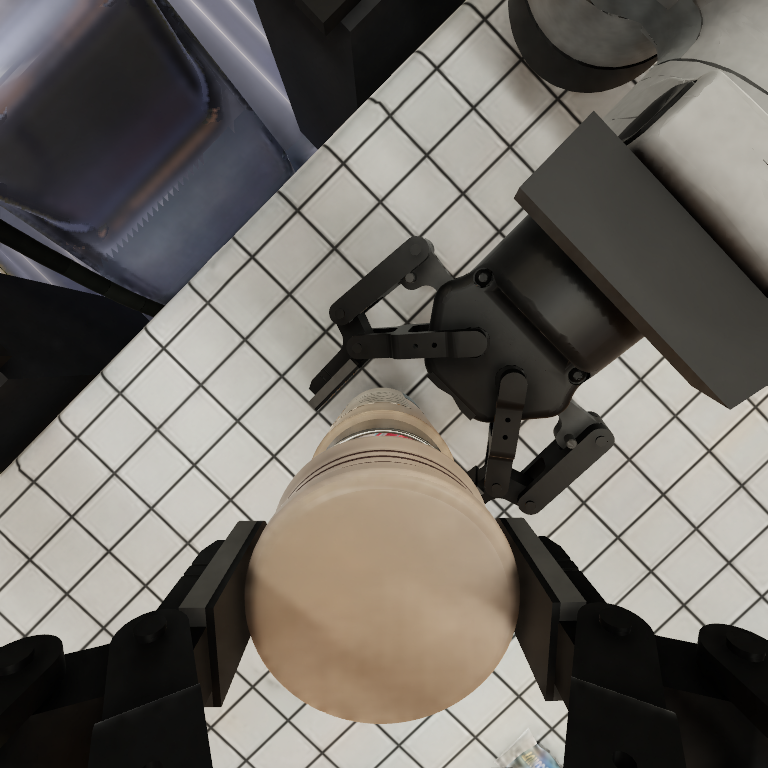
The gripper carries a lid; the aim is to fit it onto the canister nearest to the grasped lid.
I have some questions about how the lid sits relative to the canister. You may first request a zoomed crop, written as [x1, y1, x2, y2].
[180, 350, 510, 680]
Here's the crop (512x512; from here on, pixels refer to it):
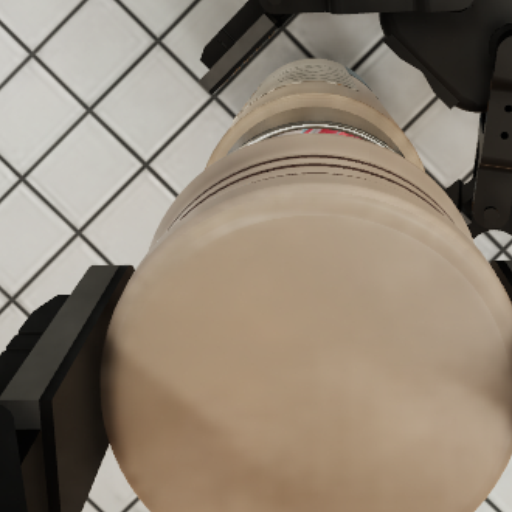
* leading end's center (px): [312, 294]
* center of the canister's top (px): [315, 240]
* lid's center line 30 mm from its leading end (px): [314, 398]
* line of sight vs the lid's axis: 29 degrees
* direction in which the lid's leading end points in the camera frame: [-0.02, -0.15, 0.99]
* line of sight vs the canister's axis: 19 degrees
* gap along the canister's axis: 28.9 mm
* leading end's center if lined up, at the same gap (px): [315, 291]
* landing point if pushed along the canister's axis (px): [312, 243]
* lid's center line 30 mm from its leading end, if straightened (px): [312, 380]
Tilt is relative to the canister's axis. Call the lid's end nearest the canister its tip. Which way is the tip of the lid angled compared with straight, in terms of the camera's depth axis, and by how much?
Toward the camera, 5°
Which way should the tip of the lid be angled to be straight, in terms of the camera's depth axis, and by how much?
Away from the camera, 5°
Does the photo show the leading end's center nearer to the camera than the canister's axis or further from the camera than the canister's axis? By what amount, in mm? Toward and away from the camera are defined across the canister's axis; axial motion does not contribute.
further, 0.7 mm
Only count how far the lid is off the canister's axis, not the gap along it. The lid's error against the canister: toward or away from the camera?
Away
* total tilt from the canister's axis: 5 degrees
